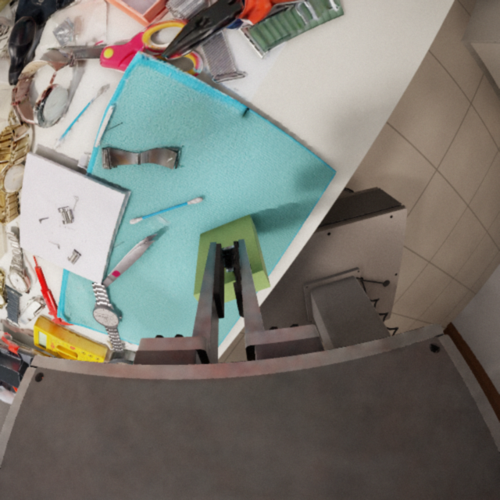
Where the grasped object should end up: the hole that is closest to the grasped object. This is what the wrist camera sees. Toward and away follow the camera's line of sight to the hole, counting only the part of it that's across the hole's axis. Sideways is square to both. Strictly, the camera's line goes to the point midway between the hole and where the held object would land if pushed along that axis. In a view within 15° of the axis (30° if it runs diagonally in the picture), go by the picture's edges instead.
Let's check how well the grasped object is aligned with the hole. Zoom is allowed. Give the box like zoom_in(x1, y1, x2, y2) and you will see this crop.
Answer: zoom_in(180, 210, 280, 310)
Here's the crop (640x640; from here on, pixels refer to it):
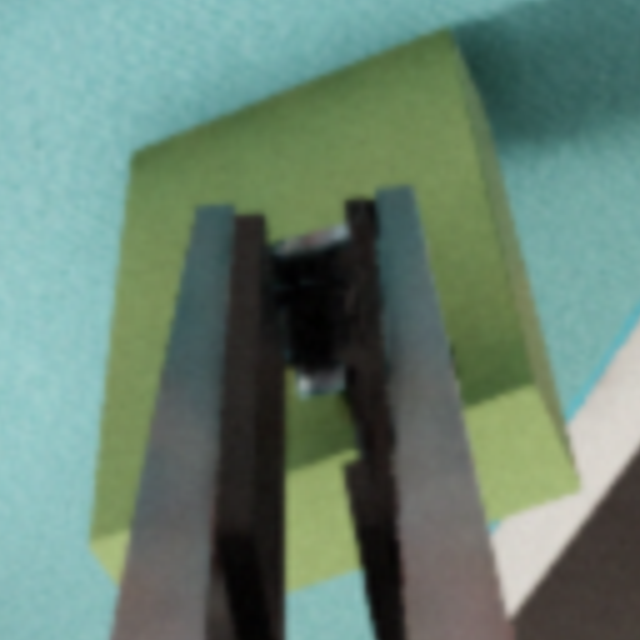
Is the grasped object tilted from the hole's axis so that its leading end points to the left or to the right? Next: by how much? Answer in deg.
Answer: Left, 9.7°
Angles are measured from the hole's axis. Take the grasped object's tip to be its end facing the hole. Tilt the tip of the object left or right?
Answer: Right
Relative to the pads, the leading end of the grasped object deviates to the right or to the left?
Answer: Right
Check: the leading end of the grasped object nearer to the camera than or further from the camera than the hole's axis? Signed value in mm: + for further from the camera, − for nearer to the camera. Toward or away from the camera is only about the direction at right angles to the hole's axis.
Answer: -2
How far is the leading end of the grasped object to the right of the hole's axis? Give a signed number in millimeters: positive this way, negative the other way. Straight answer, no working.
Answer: -6
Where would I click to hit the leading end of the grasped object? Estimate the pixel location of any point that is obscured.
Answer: (335, 385)
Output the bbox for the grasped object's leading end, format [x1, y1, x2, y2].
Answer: [297, 367, 372, 400]
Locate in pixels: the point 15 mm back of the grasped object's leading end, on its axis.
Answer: (300, 270)
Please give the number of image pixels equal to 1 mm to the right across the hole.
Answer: 9.3
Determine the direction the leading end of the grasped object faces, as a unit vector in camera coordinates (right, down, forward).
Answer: [0.19, 0.81, 0.56]
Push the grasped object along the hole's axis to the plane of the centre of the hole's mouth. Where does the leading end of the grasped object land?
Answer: (355, 422)
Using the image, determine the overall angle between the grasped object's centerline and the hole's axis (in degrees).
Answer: 10.0°
